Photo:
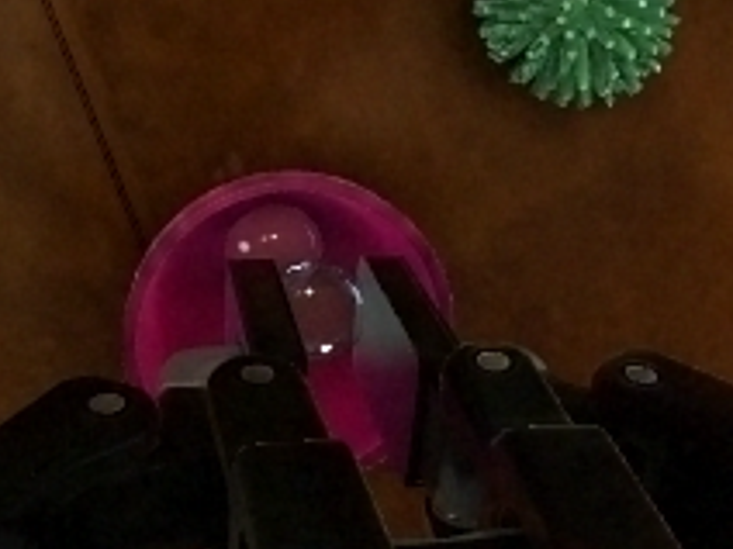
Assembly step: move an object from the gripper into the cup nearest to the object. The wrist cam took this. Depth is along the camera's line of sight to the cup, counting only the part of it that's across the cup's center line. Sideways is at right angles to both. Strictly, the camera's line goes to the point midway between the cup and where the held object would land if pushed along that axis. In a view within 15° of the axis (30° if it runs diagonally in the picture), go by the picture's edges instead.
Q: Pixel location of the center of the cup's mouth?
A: (291, 343)

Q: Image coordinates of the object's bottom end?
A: (310, 303)

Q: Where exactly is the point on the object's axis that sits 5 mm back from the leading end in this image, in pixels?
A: (315, 318)

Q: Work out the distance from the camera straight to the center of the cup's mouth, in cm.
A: 18.4 cm

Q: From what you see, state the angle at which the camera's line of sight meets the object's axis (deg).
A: 31

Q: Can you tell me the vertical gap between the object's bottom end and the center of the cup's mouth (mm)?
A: 8

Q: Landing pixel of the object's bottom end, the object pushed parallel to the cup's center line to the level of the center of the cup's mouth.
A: (304, 291)

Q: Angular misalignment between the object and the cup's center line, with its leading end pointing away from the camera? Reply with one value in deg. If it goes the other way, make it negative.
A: -12

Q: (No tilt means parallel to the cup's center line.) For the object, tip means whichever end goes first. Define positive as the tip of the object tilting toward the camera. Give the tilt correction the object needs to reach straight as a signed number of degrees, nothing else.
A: -12

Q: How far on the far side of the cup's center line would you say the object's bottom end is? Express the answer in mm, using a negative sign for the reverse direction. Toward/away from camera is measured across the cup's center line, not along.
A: -8

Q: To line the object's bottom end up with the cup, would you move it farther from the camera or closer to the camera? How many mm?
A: 8 mm farther

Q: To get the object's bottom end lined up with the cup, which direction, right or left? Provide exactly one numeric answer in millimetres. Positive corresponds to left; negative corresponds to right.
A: +6
